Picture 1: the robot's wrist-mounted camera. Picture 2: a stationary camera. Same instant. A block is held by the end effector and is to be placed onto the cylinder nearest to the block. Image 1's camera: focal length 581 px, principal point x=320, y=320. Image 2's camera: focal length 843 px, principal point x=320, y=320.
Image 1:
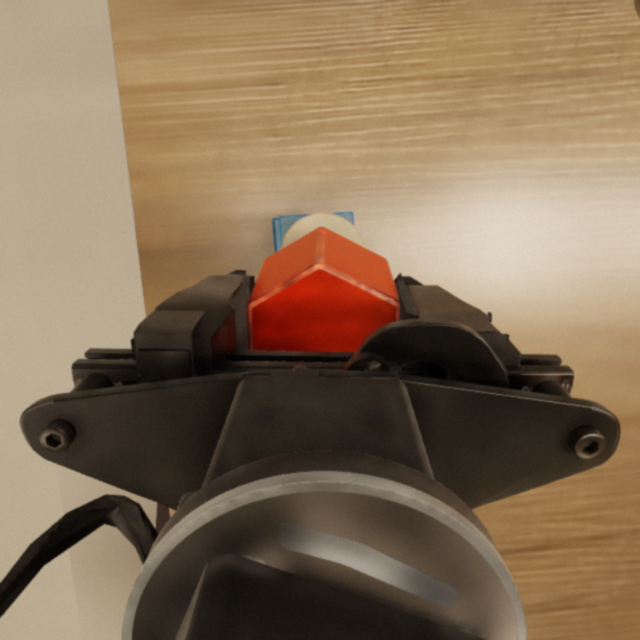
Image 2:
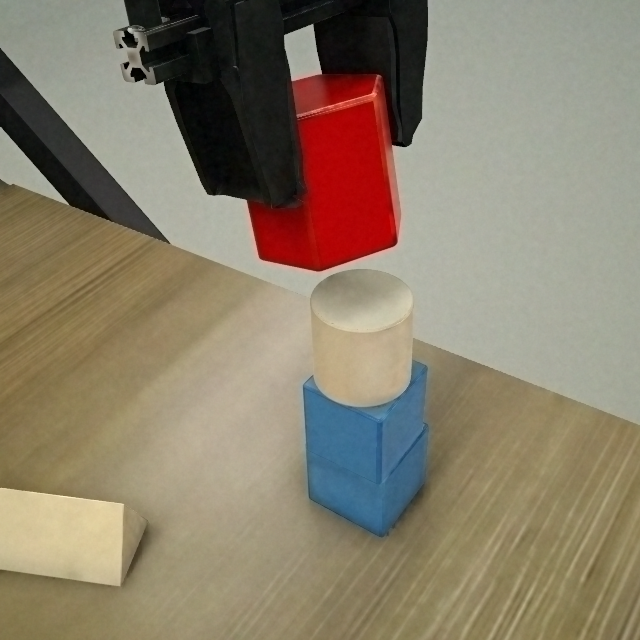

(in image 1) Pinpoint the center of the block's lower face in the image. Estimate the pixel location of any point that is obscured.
x=324, y=292
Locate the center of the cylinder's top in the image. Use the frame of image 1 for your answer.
x=322, y=256
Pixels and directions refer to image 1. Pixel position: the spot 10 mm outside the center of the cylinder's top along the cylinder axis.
x=324, y=258
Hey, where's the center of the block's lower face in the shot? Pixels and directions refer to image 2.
x=331, y=238
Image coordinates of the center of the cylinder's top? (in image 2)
x=362, y=298
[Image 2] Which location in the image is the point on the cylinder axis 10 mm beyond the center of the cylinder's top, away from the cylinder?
x=362, y=268
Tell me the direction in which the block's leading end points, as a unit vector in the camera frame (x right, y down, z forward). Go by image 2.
[0.16, 0.87, 0.46]
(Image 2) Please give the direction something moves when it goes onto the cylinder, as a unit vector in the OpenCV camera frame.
[0.03, 0.78, 0.63]
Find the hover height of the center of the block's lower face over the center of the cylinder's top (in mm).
15.8
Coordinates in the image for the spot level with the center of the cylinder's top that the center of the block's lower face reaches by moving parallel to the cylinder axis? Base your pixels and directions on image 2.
x=332, y=284
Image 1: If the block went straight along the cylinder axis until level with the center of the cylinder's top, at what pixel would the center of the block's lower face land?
x=322, y=287
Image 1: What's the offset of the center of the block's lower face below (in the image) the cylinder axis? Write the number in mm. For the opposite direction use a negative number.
10.4
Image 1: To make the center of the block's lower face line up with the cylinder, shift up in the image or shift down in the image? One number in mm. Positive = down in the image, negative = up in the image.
-10.4
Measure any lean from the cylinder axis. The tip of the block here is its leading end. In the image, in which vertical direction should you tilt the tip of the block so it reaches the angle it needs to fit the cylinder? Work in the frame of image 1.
Down
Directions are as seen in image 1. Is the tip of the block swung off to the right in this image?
Yes.
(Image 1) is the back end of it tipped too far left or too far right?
left
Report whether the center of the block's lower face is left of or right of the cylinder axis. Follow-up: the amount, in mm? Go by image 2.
8.3 mm left
